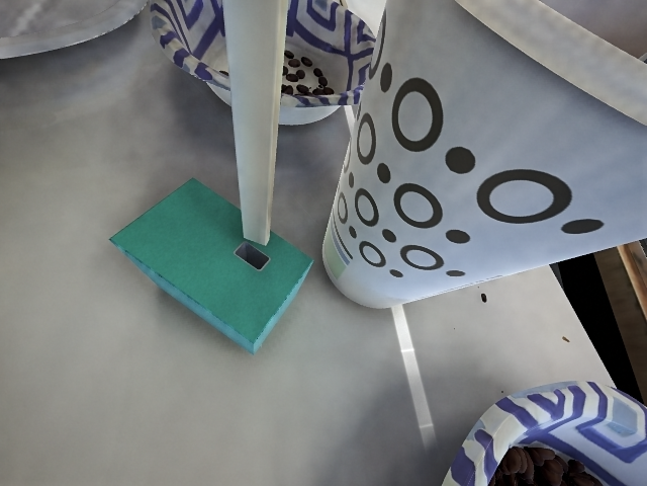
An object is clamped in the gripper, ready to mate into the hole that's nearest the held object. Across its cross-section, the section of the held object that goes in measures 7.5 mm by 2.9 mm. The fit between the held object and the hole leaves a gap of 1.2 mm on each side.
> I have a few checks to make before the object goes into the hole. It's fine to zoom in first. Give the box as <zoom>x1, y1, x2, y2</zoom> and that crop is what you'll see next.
<zoom>190, 160, 310, 280</zoom>
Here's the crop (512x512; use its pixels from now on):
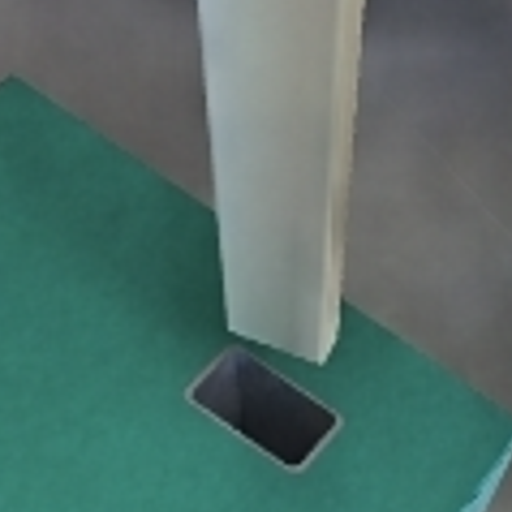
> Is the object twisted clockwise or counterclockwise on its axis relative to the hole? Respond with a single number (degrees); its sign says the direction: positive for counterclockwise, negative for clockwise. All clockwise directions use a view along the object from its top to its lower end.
14.8
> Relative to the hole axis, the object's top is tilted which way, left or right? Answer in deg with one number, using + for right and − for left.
-0.3
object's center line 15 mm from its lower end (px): (283, 206)
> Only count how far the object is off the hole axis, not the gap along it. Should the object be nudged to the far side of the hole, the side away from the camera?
No
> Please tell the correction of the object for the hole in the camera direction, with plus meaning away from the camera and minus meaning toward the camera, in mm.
-2.8 mm
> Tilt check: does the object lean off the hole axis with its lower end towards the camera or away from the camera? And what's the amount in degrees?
1.9 deg towards
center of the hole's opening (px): (264, 407)
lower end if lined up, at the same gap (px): (264, 367)
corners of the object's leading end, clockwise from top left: (242, 298), (338, 334), (323, 366), (225, 329)
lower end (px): (282, 331)
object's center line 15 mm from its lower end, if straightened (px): (285, 213)
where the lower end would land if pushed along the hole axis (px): (281, 373)
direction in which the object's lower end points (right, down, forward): [-0.23, 0.48, 0.85]
